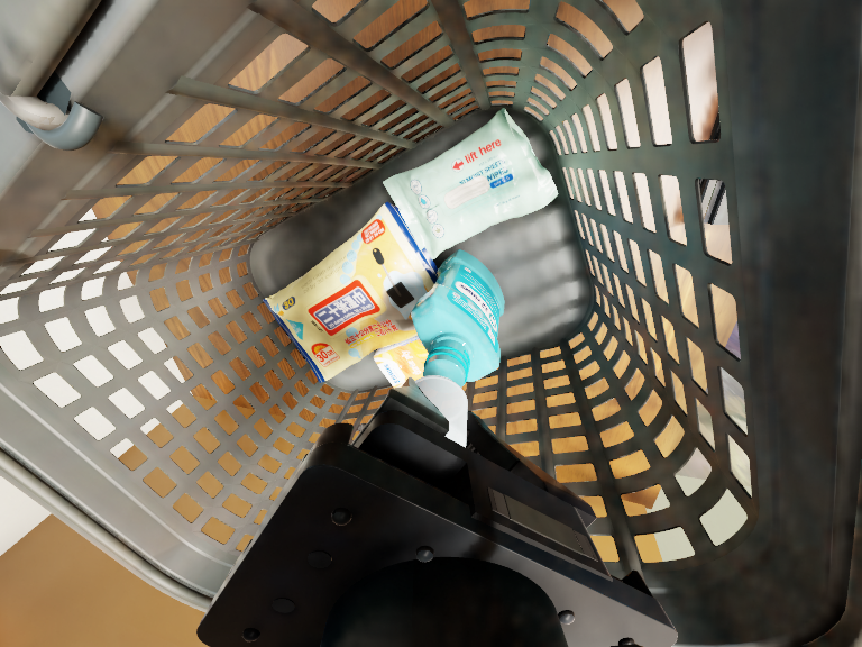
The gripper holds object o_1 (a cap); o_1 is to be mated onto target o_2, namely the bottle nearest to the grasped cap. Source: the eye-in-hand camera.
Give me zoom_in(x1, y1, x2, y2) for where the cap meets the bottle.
zoom_in(360, 330, 480, 450)
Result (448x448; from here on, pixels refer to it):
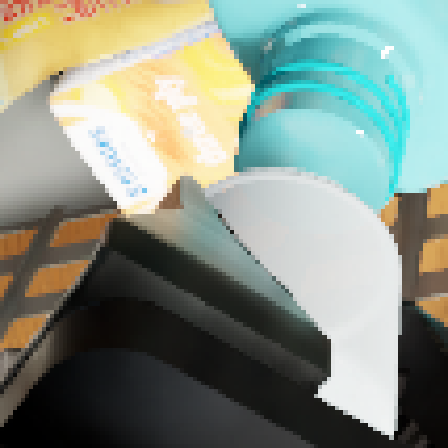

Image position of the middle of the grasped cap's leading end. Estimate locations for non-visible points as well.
(281, 249)

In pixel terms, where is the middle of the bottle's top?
(309, 177)

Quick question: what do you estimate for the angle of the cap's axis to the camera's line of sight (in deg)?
43

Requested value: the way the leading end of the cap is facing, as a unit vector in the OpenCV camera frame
[0.10, -0.49, 0.86]

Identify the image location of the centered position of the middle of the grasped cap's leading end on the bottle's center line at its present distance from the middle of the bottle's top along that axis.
(277, 277)

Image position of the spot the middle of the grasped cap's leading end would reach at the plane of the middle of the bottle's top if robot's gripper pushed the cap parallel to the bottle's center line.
(313, 150)

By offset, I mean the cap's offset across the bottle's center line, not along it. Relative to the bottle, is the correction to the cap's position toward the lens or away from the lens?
Away from the lens

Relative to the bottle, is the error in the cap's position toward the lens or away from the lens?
Toward the lens
